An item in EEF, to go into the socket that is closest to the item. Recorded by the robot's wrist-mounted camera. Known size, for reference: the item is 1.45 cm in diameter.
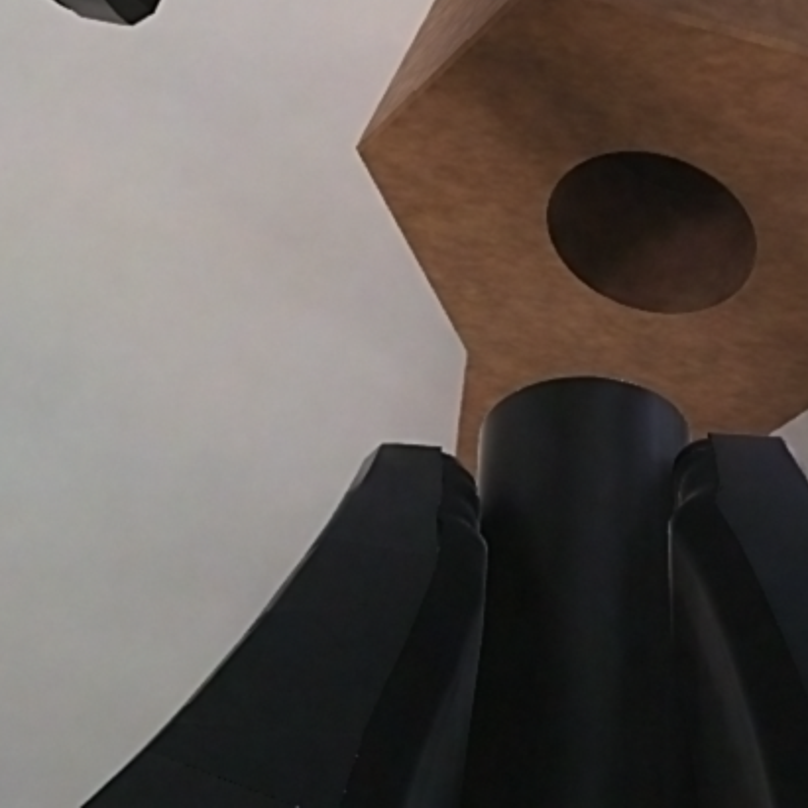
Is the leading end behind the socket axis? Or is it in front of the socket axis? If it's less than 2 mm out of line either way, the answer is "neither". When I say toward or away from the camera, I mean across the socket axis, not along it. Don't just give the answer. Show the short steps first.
Leading end at (585, 435), socket at (650, 235)
Gap along the axis ≈ 20.9 mm
Pushed straight in, it lands at (649, 234)
Its miss has a component of 0.9 px toward the viewer
Scale that way ≈ 9.36 px/mm
Offset = 0.9 / 9.36 = 0.1 mm
Answer: neither
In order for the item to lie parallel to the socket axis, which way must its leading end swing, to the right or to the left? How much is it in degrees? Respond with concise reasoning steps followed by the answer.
Leading end at (585, 435)
20 mm back along its center line: (581, 716)
If it were straight, that would be at (505, 684)
The difference has a component of 82.9 px to the right
At about 16.63 px/mm, that's 82.9 / 16.63 = 5.0 mm
Its tail end leans asin(5.0 / 20) = 14° that way, so its leading end points to the left
Answer: Right, 14 degrees
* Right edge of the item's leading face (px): (688, 447)
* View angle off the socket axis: 44 degrees
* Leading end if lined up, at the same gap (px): (586, 436)
